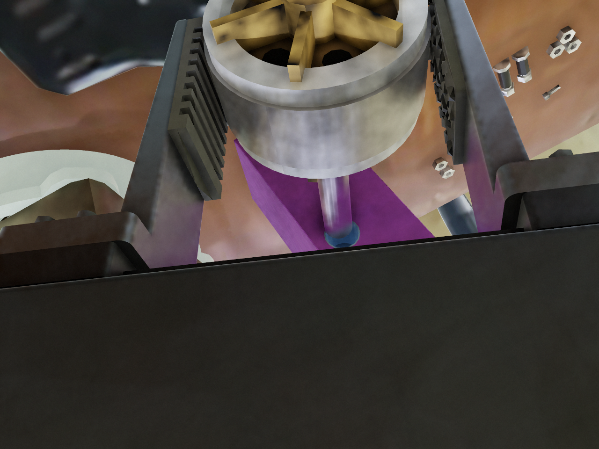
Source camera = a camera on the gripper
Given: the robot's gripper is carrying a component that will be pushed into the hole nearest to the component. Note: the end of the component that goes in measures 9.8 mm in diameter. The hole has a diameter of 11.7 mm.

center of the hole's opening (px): (342, 233)
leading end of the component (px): (338, 226)
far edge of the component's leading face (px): (337, 215)
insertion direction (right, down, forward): [0.12, 0.54, 0.84]
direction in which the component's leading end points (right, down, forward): [0.12, 0.53, 0.84]
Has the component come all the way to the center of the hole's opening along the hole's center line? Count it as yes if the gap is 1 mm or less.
yes
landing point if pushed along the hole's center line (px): (338, 227)
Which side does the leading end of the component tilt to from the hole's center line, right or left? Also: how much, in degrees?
0°
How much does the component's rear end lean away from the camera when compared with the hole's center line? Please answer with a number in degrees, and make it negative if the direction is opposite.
0
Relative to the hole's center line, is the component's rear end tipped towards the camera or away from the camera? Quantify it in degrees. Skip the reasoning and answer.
0°
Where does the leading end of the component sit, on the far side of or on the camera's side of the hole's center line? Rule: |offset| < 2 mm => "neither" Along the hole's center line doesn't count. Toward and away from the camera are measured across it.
far side
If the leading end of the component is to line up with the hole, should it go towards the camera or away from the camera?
towards
